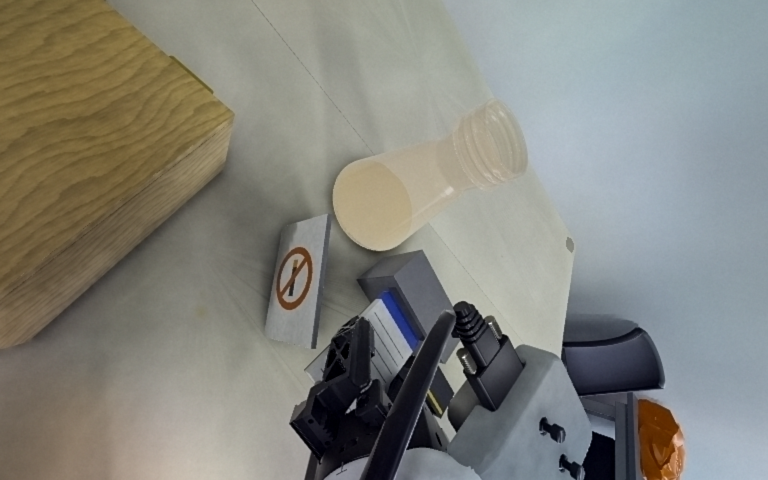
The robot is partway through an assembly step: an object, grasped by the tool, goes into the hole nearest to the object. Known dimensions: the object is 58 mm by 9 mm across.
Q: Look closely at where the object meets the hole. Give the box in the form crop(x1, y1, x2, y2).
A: crop(340, 260, 440, 360)
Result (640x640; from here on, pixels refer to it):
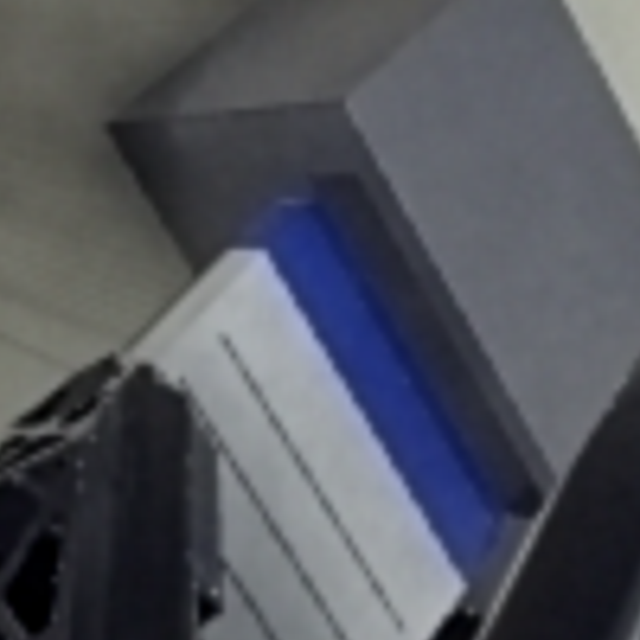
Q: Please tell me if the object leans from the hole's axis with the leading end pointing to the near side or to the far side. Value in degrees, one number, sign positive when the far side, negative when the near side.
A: 0.6
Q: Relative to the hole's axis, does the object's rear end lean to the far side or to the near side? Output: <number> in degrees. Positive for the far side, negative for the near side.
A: -0.6
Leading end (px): [400, 355]
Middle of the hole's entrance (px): [433, 351]
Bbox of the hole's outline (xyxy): [307, 173, 559, 525]
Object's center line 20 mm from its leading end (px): [314, 457]
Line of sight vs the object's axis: 61.3°
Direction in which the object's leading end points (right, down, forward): [0.62, -0.49, 0.61]
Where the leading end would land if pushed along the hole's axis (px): [412, 342]
